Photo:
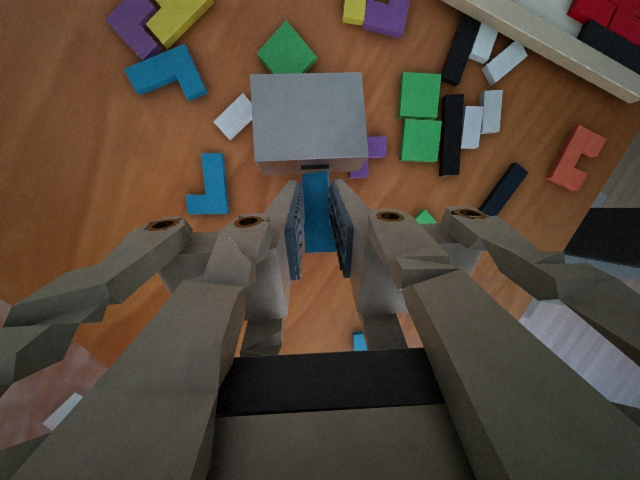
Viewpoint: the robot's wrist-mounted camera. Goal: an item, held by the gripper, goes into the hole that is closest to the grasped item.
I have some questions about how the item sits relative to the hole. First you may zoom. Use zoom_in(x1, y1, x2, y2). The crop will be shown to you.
zoom_in(230, 120, 370, 260)
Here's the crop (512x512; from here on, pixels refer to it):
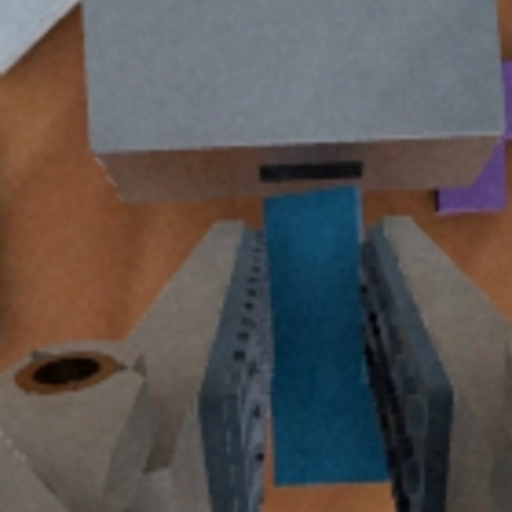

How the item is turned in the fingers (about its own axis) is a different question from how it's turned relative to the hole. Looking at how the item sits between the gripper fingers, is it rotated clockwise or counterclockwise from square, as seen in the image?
Counterclockwise

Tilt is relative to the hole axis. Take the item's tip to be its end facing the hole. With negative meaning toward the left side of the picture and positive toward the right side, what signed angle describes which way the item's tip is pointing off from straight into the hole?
+2°

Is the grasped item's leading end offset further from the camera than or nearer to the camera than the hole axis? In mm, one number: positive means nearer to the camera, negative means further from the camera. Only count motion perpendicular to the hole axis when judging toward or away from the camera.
0.2

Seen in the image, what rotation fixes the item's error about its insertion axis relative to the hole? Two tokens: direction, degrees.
clockwise 17
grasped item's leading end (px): (312, 196)
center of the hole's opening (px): (311, 172)
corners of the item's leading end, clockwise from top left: (262, 197), (355, 183), (361, 194), (271, 207)
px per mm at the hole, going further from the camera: 2.8
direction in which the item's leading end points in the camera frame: [-0.04, -1.00, 0.05]
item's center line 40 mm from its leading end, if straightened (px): (329, 452)
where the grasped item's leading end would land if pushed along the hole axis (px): (310, 171)
